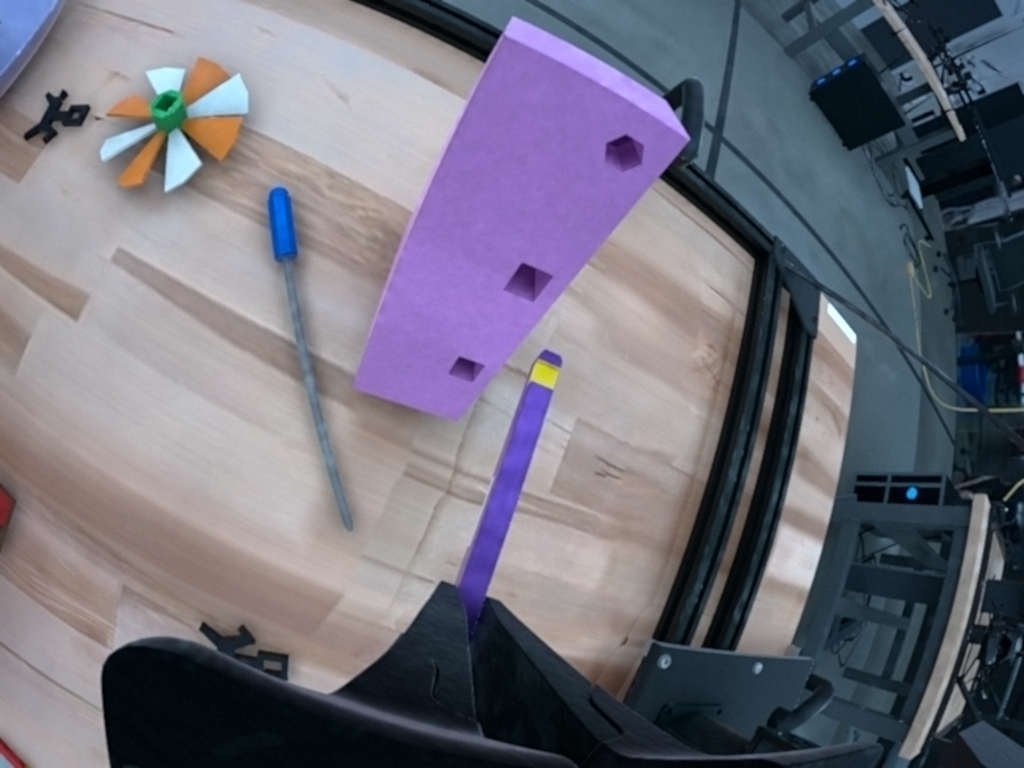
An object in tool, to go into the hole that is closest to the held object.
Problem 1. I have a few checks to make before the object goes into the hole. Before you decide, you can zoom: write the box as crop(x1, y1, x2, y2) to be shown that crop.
crop(420, 200, 720, 500)
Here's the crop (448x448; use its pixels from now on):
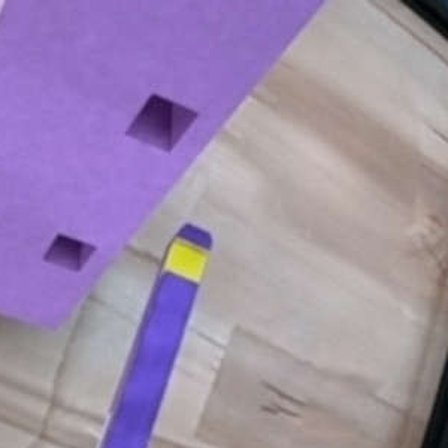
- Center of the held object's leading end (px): [192, 234]
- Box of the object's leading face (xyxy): [170, 218, 215, 249]
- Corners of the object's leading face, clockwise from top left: [184, 218], [215, 231], [200, 249], [170, 237]
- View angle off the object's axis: 60°
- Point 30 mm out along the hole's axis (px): [154, 244]
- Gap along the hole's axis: 0.0267 m
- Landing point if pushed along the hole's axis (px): [193, 129]
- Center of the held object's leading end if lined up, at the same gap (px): [155, 229]
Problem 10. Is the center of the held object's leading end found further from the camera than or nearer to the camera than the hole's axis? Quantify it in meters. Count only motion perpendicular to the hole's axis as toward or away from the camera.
0.0011 m further
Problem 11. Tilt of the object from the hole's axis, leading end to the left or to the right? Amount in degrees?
15° right
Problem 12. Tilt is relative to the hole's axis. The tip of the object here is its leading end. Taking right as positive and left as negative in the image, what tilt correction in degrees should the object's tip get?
-15°
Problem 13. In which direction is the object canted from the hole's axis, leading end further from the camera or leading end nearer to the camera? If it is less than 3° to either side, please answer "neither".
Nearer
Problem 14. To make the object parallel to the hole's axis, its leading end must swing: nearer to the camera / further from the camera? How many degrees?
9° further
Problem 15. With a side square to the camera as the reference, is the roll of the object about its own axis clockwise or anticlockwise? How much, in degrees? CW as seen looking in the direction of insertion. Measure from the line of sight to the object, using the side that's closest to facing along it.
10° clockwise
